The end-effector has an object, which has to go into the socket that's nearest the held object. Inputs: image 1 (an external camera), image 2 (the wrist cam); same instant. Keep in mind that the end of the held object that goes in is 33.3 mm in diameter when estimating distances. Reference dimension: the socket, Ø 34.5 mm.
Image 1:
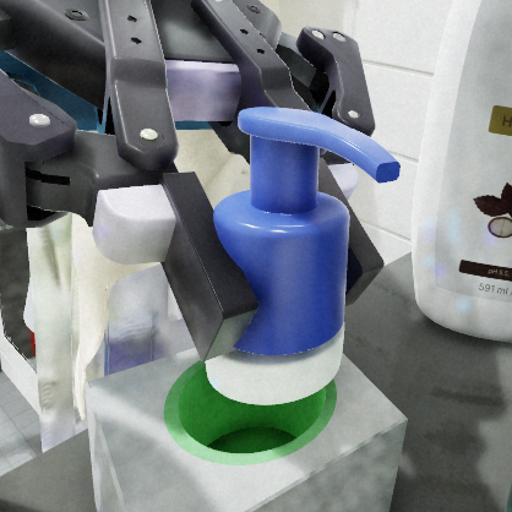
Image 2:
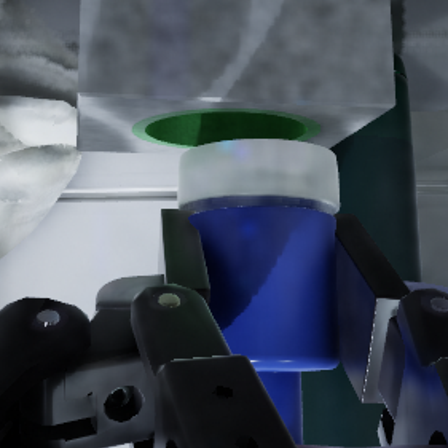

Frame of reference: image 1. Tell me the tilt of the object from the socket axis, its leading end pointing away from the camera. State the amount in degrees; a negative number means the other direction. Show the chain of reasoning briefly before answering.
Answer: If it were straight, the object would be seen about 50° from end-on
It's seen about 53° from end-on
Its rear end leans 53 - 50 = 3° away from the camera, so its leading end points toward the camera
Final answer: -3

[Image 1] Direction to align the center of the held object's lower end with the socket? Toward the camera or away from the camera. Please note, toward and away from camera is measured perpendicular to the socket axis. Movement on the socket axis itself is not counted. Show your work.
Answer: Image 1: leading end at (276, 359), socket at (255, 393)
Image 2: leading end at (256, 160), socket at (225, 131)
Let g be the gap along the axis, d the offset away from image 1's camera, and s the offset to the right in image 1
s ≈ 4.5 mm
In image 1 it looks 7.9 mm out along the axis: 0.73 g + 0.69 d - 0.02 s = 7.9
In image 2 it looks 6.1 mm out along the axis: 0.97 g - 0.17 d + 0.14 s = 6.1
Solving: g = 6.5 mm, d = 4.7 mm
Final answer: Toward

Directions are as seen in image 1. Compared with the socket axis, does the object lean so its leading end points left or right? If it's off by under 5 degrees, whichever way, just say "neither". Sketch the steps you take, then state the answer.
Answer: Leading end at (276, 359)
50 mm back along its center line: (280, 170)
If it were straight, that would be at (290, 174)
The difference has a component of 9.9 px left
At about 4.64 px/mm, that's 9.9 / 4.64 = 2.1 mm
Its rear end leans asin(2.1 / 50) = 2° that way, so its leading end points right
Final answer: neither
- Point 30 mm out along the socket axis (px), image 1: (261, 289)
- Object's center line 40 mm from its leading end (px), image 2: (260, 357)
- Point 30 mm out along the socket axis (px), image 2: (226, 273)
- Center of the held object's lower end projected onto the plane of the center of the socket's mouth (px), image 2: (256, 130)
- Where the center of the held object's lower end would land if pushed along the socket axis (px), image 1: (274, 379)
